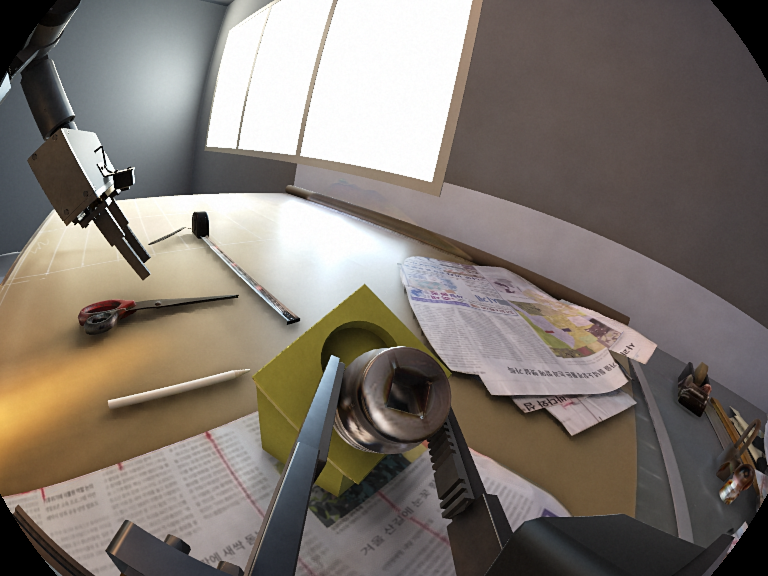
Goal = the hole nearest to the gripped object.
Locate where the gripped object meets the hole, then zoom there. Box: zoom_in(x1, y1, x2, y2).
zoom_in(220, 280, 500, 560)
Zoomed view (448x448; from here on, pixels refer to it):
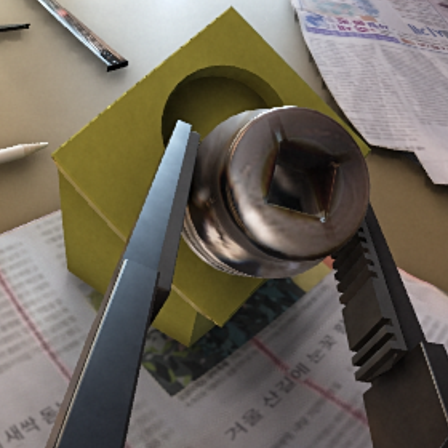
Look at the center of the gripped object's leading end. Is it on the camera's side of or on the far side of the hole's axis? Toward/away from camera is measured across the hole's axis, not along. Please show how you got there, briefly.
Leading end at (247, 201), hole at (228, 128)
Gap along the axis ≈ 18.8 mm
Pushed straight in, it lands at (229, 205)
Its miss has a component of 35.1 px towards the camera
Scale that way ≈ 2.92 px/mm
Offset = 35.1 / 2.92 = 12.0 mm
Answer: camera's side
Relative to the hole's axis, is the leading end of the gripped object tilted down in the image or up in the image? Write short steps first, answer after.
Leading end at (247, 201)
30 mm back along its center line: (288, 186)
If it were straight, that would be at (288, 191)
The difference has a component of 4.3 px up in the image
At about 4.31 px/mm, that's 4.3 / 4.31 = 1.0 mm
Its tail end leans asin(1.0 / 30) = 2° that way, so its leading end points down in the image
Answer: down
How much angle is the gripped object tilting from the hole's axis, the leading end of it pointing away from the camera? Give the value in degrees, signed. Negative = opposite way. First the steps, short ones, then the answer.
If it were straight, the gripped object would be seen about 18° from end-on
It's seen about 19° from end-on
Its tail end leans 19 - 18 = 1° away from the camera, so its leading end points towards the camera
Answer: -1
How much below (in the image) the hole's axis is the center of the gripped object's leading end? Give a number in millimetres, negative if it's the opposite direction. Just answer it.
22.6
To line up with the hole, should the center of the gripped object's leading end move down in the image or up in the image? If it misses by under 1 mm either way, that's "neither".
up
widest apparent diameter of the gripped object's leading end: 148 px
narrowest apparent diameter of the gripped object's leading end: 141 px
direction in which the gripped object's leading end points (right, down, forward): [-0.34, 0.46, 0.82]
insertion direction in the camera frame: [-0.34, 0.43, 0.84]
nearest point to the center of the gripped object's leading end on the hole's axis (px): (246, 115)
